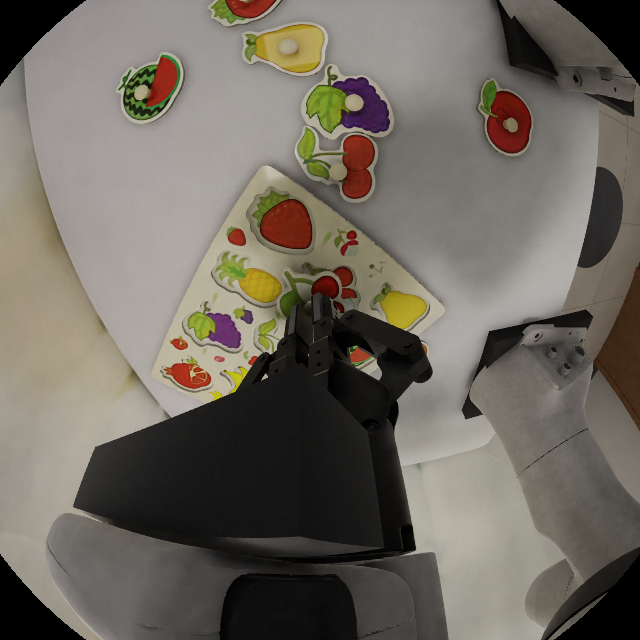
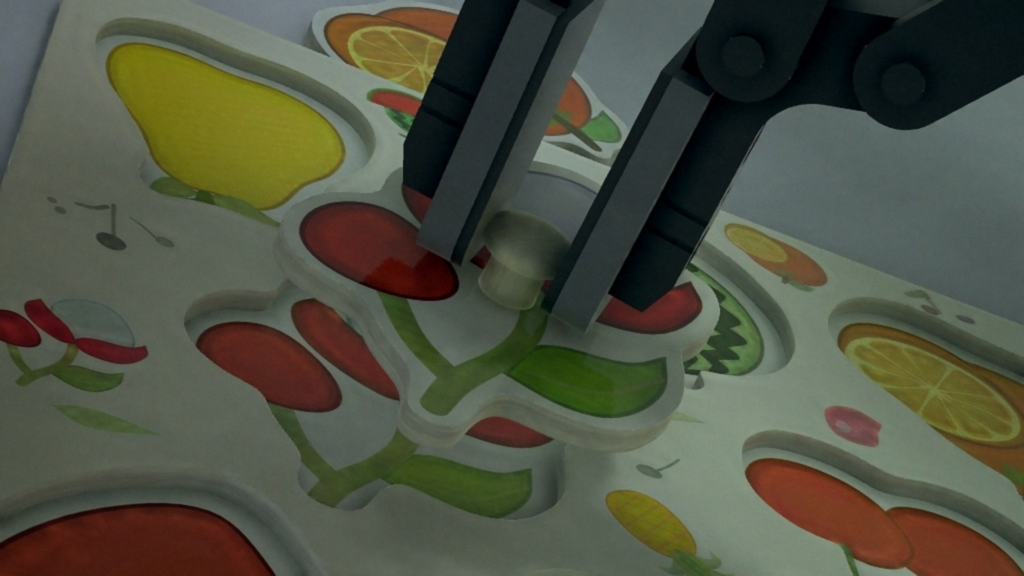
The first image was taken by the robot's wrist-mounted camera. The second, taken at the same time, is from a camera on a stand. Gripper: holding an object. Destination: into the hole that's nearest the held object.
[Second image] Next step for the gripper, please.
Tilt the object's back end 4° farther from the camera, pivoting on its leading end. Shift the object 8.0 mm left and 14.7 mm farther from the camera. Then guide it straight in.
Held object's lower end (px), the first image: [312, 306]
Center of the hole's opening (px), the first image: [329, 296]
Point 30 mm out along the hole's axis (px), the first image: [331, 315]
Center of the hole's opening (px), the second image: [411, 387]
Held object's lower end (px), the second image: [513, 309]
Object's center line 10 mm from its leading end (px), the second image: [541, 249]
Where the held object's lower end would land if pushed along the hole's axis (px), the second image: [440, 457]
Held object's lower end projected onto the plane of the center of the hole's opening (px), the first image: [311, 290]

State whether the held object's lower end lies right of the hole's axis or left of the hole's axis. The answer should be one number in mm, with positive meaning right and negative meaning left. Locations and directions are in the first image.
-14.9

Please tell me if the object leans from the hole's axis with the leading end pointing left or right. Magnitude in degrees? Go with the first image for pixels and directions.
2° right
